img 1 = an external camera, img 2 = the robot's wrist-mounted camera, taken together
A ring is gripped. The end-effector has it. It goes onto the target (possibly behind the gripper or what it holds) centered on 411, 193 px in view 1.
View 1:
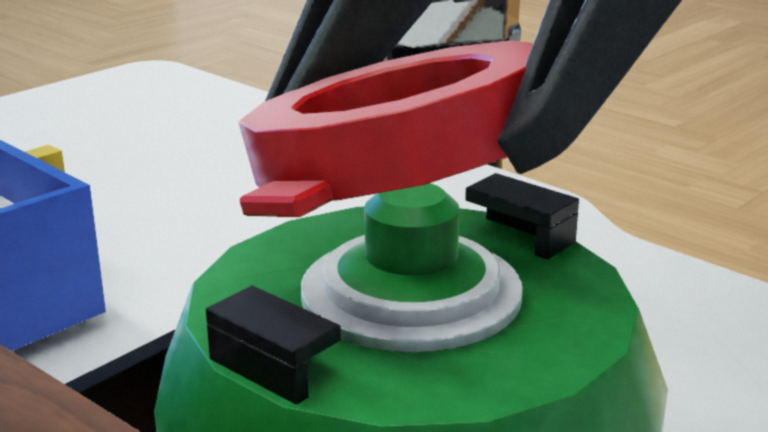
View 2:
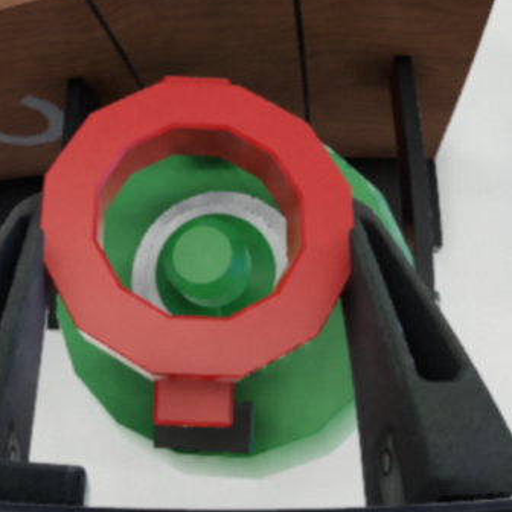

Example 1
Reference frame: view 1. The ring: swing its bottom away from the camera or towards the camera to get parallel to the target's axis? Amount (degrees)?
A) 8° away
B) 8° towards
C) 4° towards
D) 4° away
A

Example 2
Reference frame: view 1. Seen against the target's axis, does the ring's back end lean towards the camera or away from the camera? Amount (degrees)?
8° away

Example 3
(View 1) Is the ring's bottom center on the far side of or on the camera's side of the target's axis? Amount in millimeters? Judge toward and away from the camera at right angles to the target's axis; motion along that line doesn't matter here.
0.2 mm to the camera's side

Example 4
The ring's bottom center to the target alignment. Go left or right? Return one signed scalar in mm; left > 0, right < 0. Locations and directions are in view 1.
-0.8

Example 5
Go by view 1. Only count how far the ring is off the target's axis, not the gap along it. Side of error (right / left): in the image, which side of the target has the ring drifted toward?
Left

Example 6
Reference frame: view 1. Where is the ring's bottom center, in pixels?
(407, 148)

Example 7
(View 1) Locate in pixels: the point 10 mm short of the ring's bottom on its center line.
(396, 101)

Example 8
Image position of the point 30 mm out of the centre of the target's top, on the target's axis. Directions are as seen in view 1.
(412, 54)

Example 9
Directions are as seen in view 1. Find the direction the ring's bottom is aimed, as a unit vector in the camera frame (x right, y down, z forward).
[0.23, 0.93, 0.27]

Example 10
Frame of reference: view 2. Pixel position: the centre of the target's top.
(202, 254)

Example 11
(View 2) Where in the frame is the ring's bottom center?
(195, 238)

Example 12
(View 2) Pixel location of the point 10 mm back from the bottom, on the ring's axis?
(199, 222)

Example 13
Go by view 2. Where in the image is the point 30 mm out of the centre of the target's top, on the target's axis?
(171, 211)

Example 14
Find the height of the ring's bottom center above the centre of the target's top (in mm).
10.3

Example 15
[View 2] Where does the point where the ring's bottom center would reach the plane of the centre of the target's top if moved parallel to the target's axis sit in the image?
(204, 251)

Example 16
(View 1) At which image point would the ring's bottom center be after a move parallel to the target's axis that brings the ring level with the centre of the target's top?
(407, 194)

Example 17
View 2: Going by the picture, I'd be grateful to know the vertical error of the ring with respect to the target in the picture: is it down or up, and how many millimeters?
Up, 0.6 mm

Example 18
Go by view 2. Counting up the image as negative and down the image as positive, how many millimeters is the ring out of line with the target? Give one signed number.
-0.6 mm

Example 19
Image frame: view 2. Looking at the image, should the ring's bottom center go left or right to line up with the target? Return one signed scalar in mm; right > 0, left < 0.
-0.5
